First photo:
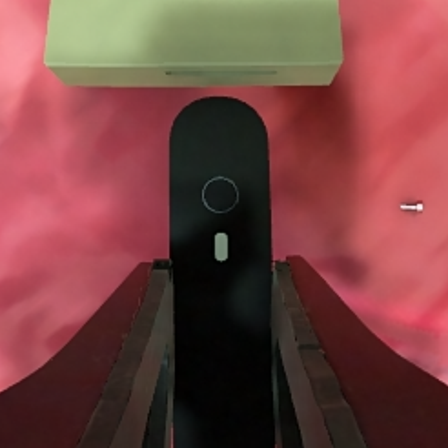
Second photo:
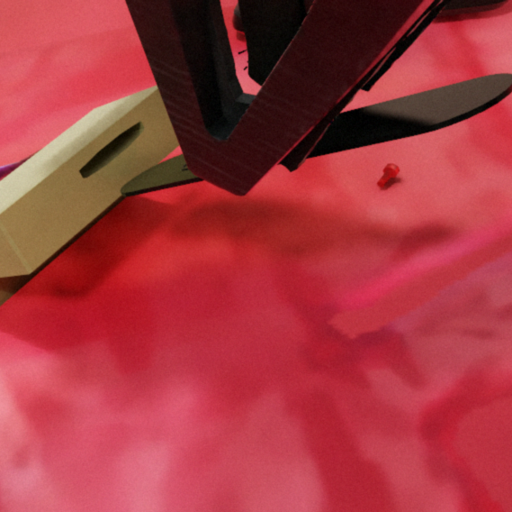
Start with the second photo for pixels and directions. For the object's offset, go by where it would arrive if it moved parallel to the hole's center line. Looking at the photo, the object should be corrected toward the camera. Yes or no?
Yes
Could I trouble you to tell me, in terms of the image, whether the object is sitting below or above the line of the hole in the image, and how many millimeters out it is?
Below, 6.7 mm
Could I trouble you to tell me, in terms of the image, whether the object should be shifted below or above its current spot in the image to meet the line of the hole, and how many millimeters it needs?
Above, 6.7 mm
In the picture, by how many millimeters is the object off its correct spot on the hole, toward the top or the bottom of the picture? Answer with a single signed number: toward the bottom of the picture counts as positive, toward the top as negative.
+6.7 mm
